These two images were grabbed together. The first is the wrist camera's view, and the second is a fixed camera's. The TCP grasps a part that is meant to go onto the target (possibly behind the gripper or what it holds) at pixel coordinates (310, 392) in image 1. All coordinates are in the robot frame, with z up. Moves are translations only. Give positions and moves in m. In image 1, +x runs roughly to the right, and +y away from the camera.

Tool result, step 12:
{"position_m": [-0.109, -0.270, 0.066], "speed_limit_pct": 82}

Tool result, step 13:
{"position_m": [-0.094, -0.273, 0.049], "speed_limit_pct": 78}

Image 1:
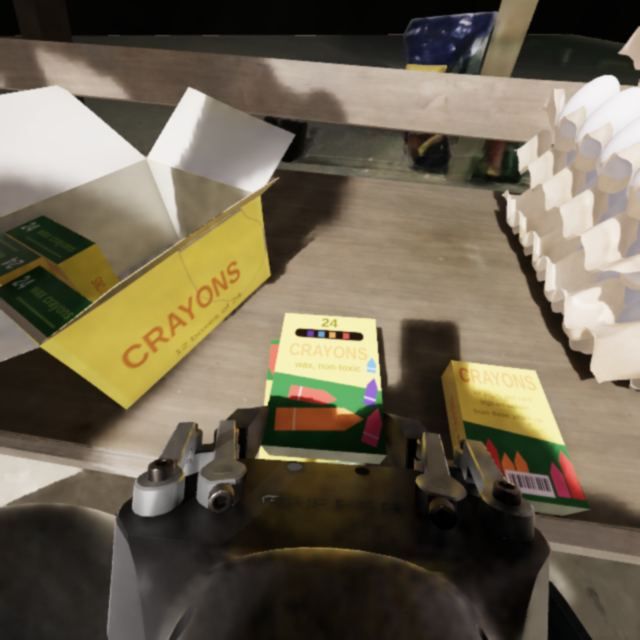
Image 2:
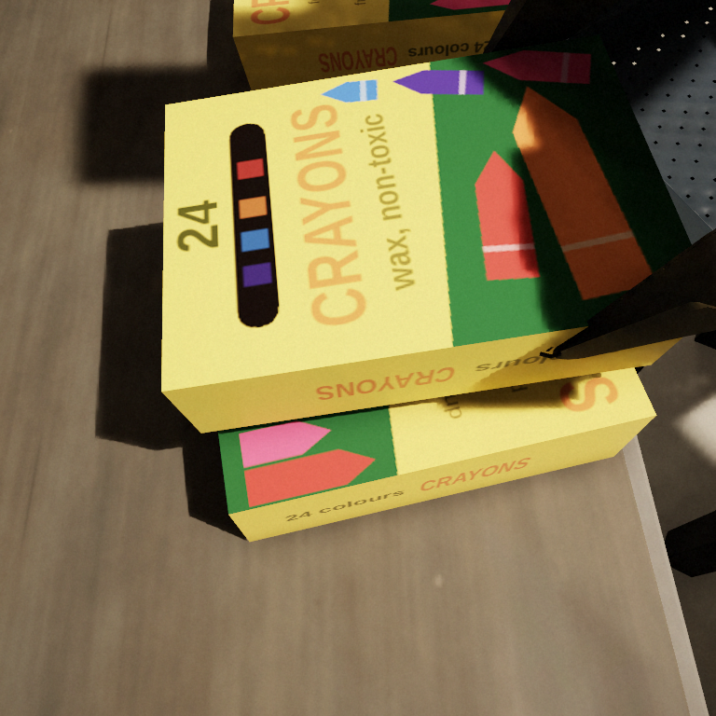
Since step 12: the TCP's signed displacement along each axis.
[0.015, -0.003, -0.017]
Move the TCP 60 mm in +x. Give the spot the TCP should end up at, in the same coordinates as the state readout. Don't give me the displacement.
[-0.034, -0.273, 0.049]
